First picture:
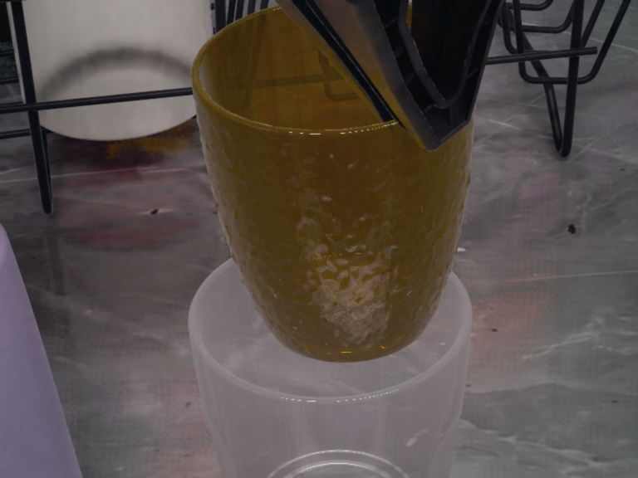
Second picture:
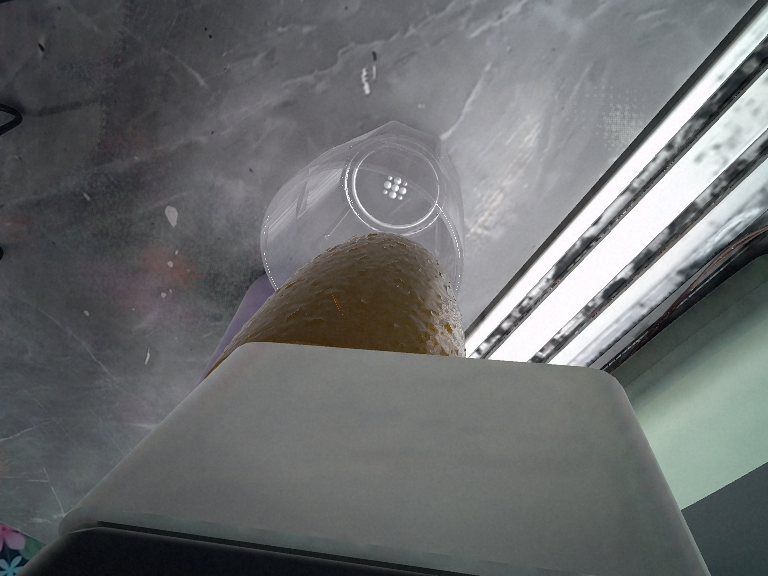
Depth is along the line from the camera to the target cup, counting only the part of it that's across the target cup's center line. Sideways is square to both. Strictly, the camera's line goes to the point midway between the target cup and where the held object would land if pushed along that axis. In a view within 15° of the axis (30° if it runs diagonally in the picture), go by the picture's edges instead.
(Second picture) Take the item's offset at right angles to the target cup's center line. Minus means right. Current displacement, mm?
-14.1 mm

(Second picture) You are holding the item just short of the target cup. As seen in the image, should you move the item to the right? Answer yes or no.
No

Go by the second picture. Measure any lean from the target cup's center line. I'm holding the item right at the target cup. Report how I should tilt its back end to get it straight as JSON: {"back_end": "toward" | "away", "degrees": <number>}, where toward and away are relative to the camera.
{"back_end": "toward", "degrees": 2}
